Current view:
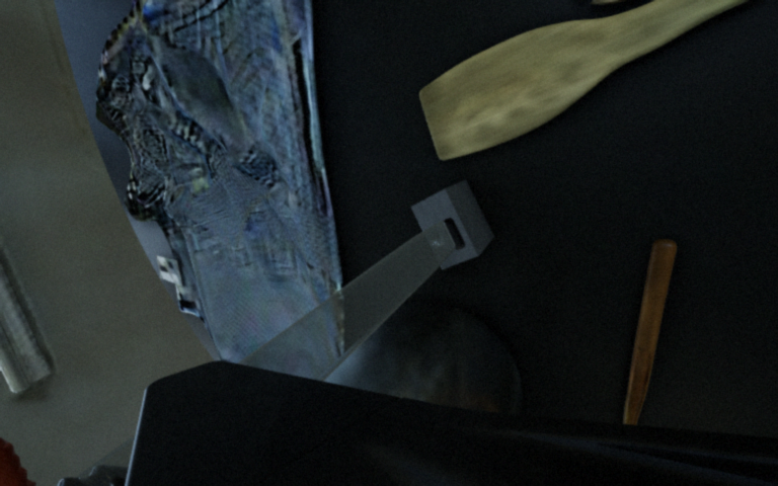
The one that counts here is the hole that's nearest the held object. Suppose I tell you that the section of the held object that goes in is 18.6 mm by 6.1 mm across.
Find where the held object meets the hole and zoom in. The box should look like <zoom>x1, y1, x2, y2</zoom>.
<zoom>400, 180, 510, 290</zoom>
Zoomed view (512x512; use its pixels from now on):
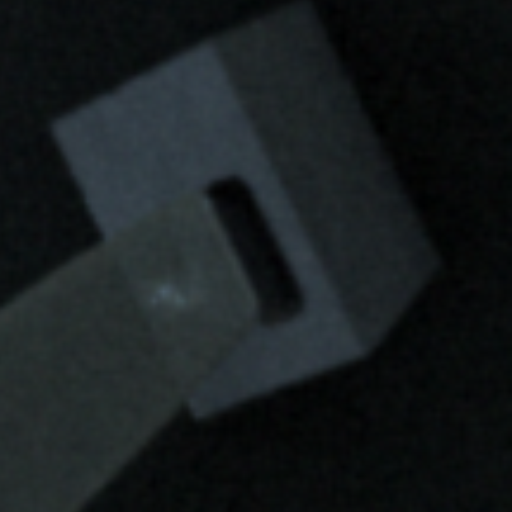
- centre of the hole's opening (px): [250, 252]
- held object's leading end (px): [218, 258]
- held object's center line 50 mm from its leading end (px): [79, 368]
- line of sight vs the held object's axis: 19.3°
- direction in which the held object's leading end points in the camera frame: [0.41, -0.23, 0.88]
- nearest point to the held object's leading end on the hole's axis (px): [227, 270]
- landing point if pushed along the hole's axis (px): [241, 240]
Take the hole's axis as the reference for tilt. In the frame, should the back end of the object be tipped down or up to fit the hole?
down
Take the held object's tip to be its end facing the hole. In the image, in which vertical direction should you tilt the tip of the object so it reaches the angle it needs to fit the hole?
Up
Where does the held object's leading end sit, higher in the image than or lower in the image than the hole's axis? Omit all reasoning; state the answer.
higher
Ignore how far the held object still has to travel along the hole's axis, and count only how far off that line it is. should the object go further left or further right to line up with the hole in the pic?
further right
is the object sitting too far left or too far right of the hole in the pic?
too far left
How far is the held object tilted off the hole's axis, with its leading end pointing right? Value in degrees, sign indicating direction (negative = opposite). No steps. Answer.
-3.8
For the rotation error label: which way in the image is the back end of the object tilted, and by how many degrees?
Right, 3.8°
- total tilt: 5.2°
